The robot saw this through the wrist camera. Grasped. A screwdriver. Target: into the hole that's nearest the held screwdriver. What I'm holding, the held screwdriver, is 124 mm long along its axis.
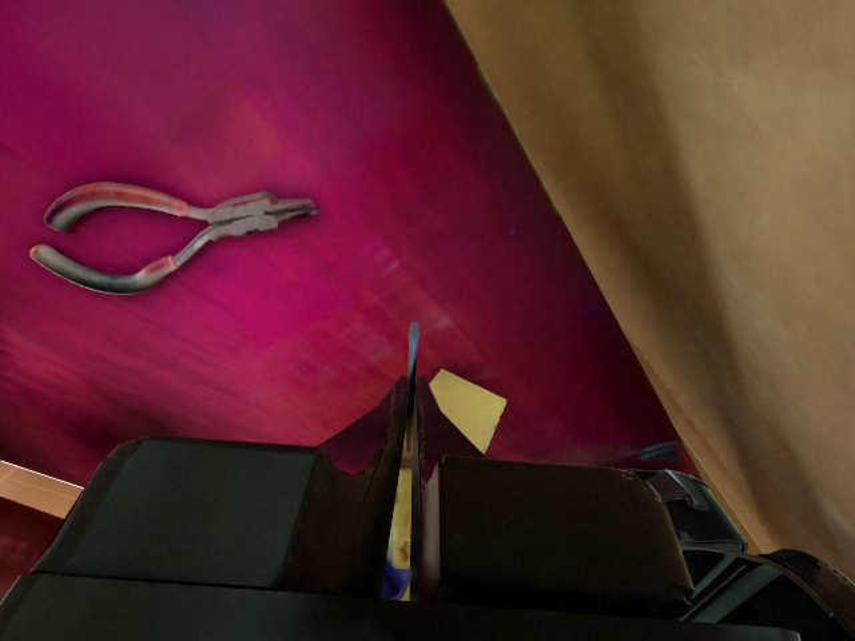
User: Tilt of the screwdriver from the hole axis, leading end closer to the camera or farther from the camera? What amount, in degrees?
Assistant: closer, 9°
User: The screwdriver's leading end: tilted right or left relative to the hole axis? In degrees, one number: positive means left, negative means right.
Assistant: -7
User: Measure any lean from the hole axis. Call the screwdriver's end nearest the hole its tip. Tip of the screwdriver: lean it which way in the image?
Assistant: Left
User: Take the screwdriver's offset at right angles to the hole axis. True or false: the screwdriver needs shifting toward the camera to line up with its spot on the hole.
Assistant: True
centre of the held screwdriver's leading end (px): (402, 552)
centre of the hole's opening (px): (380, 569)
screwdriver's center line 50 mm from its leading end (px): (406, 478)
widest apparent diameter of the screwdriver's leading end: 37 px
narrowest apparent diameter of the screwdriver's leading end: 35 px
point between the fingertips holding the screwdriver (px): (412, 372)
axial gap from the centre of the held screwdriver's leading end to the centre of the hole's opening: 1.7 mm
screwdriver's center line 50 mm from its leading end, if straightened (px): (417, 498)
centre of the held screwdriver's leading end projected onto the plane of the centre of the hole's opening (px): (402, 553)
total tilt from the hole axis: 11°
